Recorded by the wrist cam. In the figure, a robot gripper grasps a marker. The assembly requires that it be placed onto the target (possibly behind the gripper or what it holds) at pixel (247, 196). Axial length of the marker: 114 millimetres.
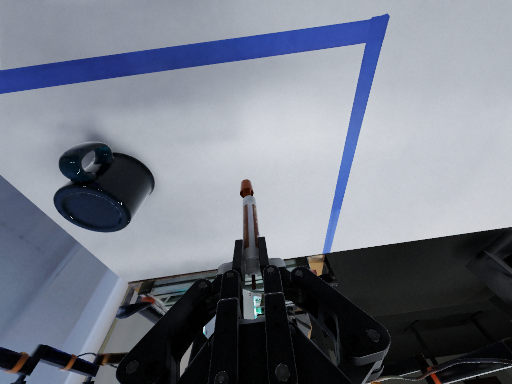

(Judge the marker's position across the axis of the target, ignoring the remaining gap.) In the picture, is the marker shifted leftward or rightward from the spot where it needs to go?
It's shifted rightward.
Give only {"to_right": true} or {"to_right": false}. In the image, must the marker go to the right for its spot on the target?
{"to_right": false}
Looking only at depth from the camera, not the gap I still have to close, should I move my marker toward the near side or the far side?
Toward the near side.
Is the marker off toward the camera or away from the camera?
away from the camera
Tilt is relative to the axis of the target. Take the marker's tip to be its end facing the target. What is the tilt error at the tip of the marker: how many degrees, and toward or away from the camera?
4° away from the camera
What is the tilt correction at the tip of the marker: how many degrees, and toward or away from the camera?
4° toward the camera
